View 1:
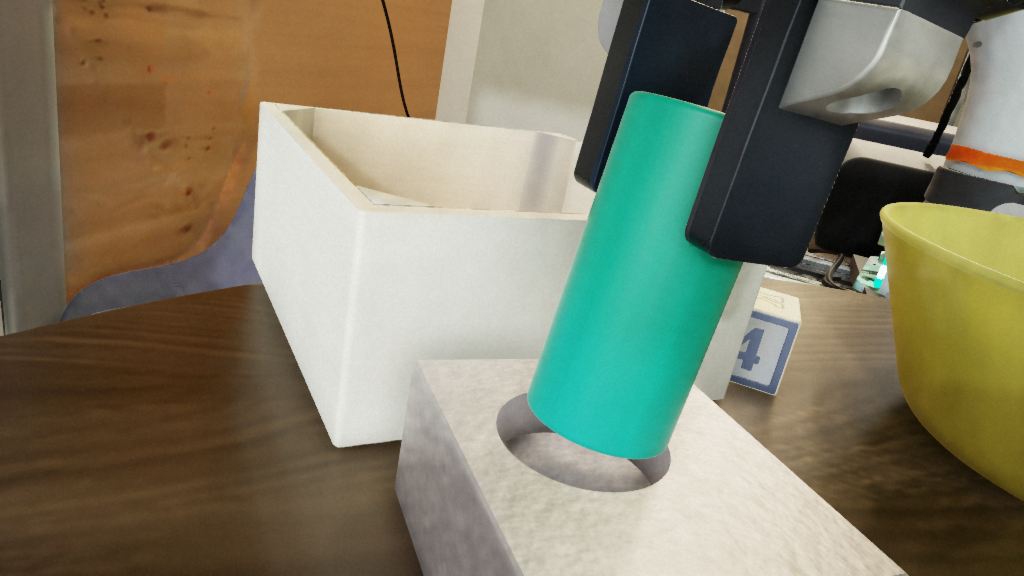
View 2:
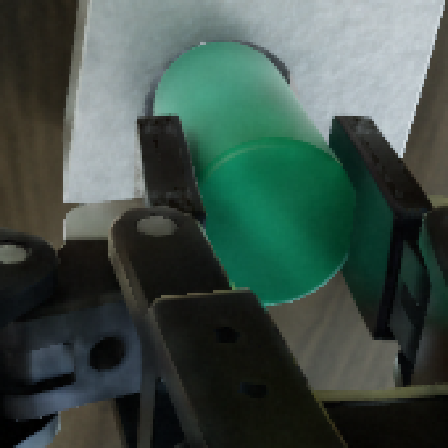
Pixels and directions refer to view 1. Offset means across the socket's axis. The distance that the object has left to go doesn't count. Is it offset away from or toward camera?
Away
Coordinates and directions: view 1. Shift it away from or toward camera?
Toward
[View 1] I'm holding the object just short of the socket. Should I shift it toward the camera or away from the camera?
I should shift it toward the camera.
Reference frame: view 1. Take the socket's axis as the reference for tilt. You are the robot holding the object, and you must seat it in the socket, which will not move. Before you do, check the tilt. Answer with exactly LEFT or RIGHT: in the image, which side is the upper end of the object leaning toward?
RIGHT
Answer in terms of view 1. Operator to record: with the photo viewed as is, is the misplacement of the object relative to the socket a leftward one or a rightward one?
Rightward
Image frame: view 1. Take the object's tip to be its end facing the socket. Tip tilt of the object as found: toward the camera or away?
As found, the tip is tilted 7° toward the camera.
